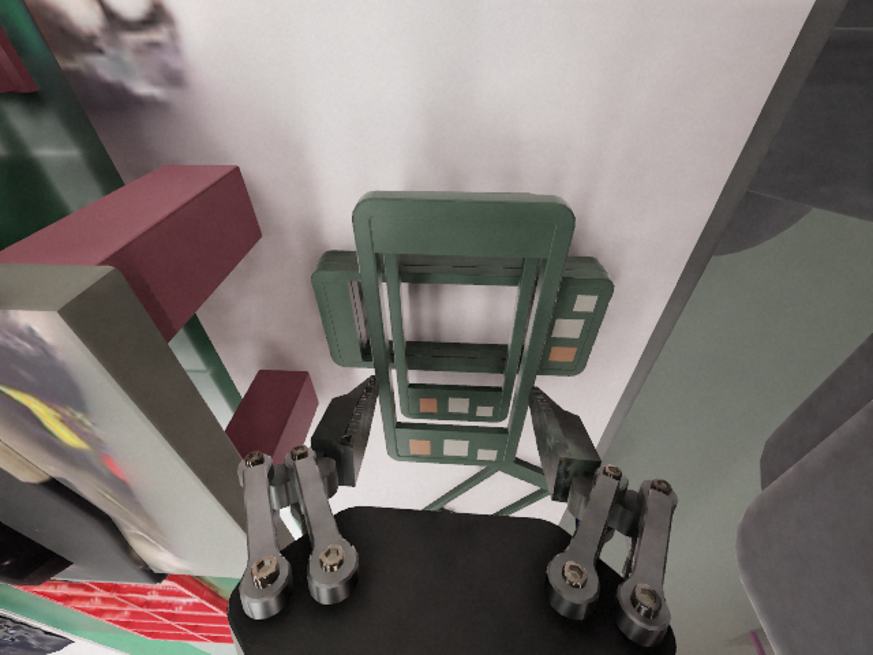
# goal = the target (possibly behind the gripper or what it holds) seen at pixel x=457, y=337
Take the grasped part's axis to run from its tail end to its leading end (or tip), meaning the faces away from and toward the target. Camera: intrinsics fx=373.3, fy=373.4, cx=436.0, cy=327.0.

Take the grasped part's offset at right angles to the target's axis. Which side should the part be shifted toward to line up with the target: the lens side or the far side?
the far side
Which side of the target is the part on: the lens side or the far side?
the lens side
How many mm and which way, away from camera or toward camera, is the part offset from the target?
15.3 mm toward the camera.
